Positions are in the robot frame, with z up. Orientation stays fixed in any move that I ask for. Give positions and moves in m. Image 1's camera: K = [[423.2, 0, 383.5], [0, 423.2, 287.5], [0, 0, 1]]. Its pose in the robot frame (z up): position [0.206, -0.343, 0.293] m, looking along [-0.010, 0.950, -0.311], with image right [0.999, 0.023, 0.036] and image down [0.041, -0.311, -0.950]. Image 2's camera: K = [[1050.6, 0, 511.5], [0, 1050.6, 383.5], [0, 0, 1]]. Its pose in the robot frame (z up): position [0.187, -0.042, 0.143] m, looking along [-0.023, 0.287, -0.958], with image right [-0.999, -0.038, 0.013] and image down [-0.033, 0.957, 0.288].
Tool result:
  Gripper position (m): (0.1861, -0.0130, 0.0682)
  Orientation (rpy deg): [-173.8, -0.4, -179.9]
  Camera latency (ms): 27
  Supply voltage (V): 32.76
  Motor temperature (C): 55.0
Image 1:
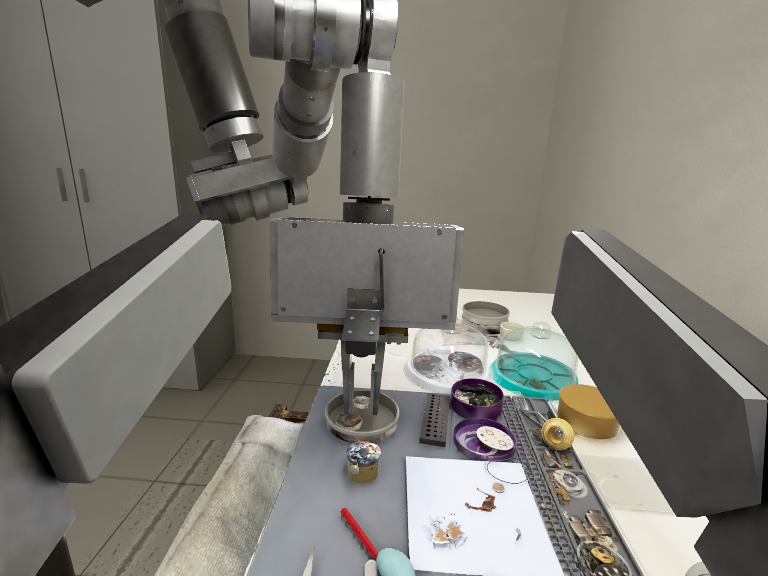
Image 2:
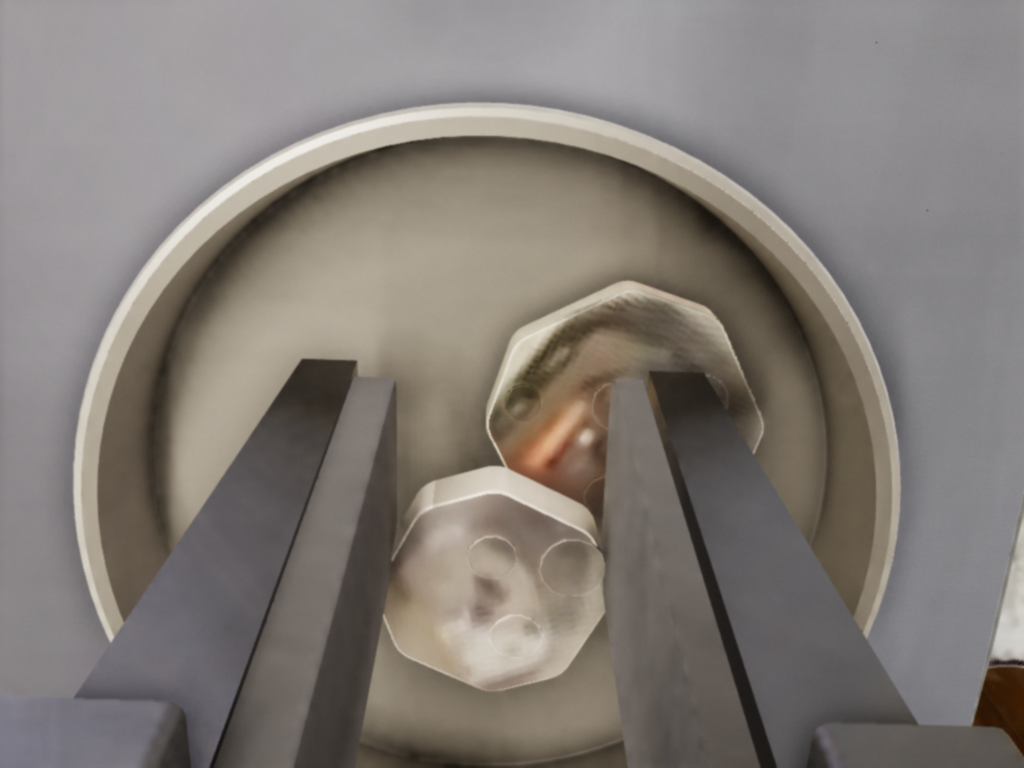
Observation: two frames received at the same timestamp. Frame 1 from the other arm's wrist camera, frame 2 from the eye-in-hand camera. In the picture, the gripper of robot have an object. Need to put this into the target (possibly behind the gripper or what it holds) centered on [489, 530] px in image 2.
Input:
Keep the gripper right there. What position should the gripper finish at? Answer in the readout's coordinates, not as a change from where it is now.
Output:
(0.1861, -0.0130, 0.0682)

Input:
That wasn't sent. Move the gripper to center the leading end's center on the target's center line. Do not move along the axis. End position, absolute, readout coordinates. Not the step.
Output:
(0.1865, -0.0137, 0.0682)
